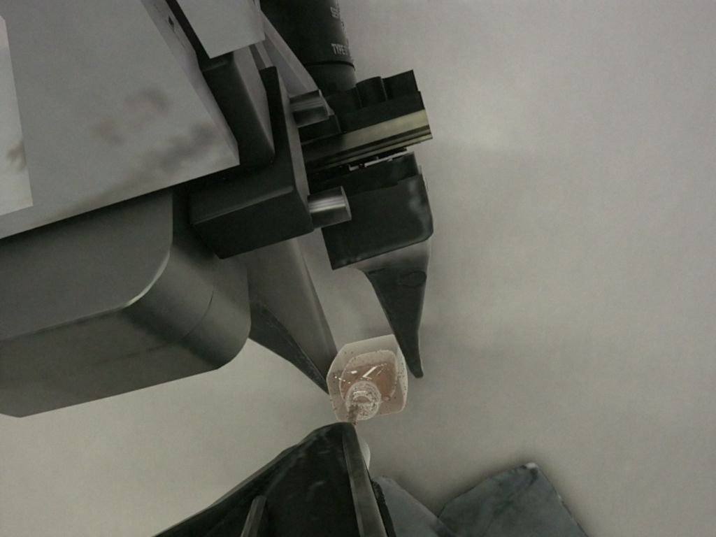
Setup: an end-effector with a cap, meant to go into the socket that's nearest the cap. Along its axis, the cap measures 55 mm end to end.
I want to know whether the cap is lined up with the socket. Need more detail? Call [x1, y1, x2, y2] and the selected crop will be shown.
[300, 370, 400, 470]
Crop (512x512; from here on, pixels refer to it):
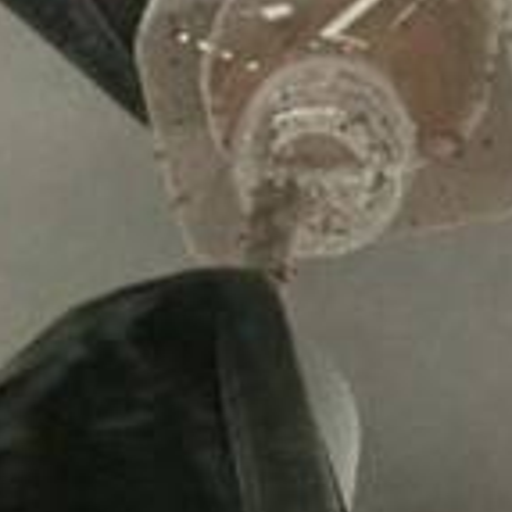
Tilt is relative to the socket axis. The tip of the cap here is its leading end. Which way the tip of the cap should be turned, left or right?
It should be turned to the right.
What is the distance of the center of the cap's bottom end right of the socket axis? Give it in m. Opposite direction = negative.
-0.0016
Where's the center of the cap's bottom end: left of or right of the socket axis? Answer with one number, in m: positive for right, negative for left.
-0.0016
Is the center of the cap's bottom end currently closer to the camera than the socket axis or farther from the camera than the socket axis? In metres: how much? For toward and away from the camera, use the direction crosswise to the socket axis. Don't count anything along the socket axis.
0.0010 m farther
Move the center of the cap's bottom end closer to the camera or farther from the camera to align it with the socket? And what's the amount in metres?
0.0010 m closer
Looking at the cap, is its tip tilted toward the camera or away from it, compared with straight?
toward
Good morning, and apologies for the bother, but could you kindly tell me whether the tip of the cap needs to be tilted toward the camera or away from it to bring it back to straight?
Away
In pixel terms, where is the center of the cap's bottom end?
(285, 195)
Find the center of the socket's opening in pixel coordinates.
(316, 180)
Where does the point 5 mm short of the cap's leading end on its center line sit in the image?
(276, 236)
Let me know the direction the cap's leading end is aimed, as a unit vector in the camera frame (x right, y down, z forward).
[0.11, -0.26, 0.96]
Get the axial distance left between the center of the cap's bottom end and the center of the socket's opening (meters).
0.0013
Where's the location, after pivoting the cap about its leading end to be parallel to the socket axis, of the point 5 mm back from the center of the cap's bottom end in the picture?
(275, 228)
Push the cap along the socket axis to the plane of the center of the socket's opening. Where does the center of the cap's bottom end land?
(288, 186)
